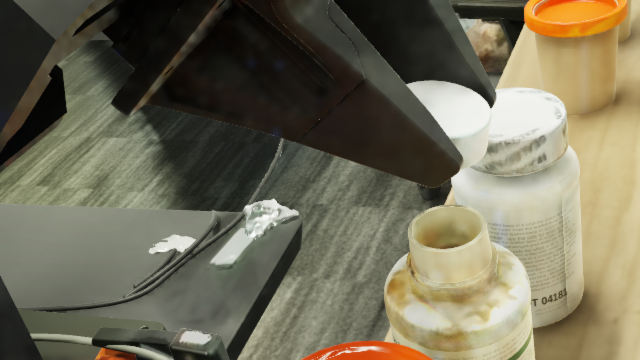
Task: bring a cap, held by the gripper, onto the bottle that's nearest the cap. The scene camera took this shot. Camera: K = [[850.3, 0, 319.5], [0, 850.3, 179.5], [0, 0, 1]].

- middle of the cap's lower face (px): [433, 141]
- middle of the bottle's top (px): [446, 226]
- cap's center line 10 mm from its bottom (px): [438, 108]
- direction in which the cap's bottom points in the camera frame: [-0.04, 0.79, 0.62]
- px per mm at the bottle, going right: 3.6
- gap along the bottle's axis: 28.0 mm
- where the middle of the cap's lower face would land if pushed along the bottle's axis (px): [446, 227]
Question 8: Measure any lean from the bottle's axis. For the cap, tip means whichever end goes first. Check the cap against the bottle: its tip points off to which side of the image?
Left
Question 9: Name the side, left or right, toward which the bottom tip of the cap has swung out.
left
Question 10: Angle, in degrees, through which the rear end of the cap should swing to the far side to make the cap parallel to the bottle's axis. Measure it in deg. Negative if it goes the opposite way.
5.3
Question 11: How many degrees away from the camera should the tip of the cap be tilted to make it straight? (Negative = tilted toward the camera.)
-5.3°
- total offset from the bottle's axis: 0.3 mm
